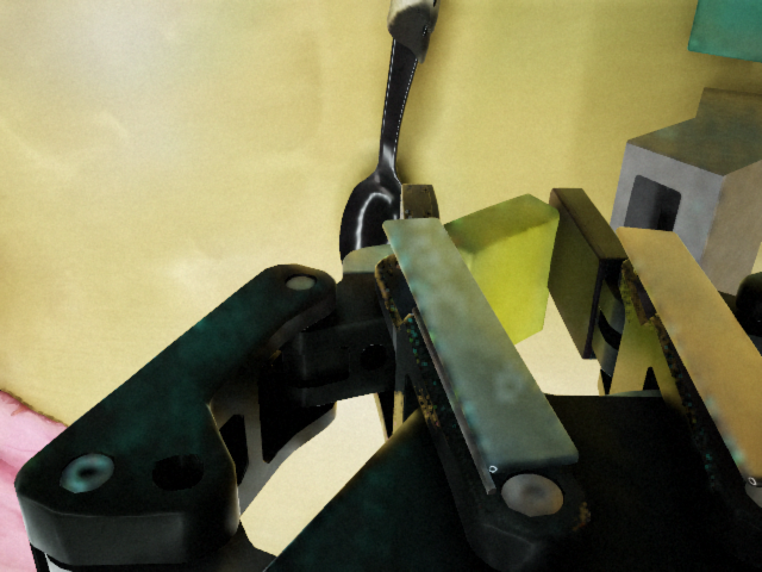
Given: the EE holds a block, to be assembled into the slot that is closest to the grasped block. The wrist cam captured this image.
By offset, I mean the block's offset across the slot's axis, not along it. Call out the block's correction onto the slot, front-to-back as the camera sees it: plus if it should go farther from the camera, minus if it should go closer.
+4.8 mm

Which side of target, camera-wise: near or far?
Near.

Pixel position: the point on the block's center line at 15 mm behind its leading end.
(490, 283)

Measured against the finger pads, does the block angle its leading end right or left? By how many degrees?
right, 52.8°

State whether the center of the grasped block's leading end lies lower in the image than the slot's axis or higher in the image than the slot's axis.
higher

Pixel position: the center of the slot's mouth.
(644, 242)

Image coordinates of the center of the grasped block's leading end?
(536, 262)

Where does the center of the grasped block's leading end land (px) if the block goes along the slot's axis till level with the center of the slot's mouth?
(647, 214)

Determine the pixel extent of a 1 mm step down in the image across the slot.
3.8

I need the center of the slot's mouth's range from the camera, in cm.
21.2 cm

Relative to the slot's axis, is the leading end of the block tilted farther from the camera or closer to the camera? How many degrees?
closer, 1.5°

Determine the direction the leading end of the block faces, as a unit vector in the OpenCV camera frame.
[0.78, -0.34, 0.52]

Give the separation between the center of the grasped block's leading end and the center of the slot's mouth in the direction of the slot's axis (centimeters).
4.33 cm

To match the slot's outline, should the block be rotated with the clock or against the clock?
against

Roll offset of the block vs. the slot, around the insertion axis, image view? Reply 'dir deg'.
cw 2.3

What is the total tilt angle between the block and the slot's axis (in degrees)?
2.1°
